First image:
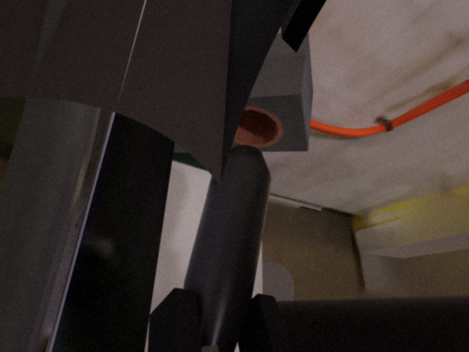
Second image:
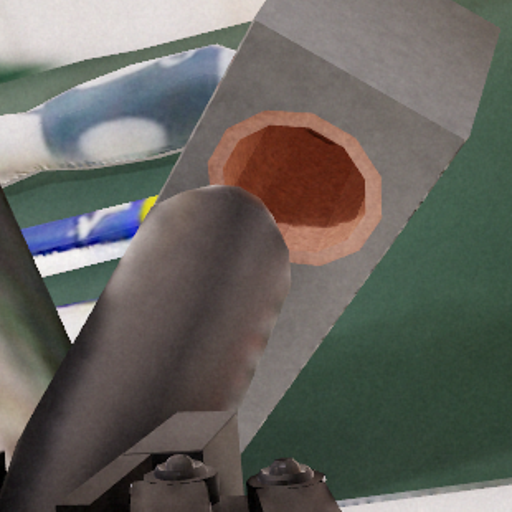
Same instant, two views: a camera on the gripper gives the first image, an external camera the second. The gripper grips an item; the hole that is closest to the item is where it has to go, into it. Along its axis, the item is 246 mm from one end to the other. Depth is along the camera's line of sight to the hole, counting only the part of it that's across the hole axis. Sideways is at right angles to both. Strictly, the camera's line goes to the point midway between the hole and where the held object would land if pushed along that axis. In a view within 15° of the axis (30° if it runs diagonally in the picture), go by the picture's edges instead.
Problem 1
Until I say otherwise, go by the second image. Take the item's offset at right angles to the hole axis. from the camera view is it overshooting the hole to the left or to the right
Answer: to the left
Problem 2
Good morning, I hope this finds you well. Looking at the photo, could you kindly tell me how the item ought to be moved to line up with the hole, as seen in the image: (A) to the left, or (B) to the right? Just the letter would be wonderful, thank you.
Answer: B
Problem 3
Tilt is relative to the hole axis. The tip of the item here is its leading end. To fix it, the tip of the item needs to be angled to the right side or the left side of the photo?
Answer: It needs to be angled to the right side.
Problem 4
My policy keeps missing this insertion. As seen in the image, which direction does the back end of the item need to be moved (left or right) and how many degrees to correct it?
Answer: Left, 2 degrees
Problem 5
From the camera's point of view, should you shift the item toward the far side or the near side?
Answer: The far side
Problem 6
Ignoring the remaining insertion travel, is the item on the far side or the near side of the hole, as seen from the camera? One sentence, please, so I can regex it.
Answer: It is on the near side.
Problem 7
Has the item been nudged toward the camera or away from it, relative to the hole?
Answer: Toward it
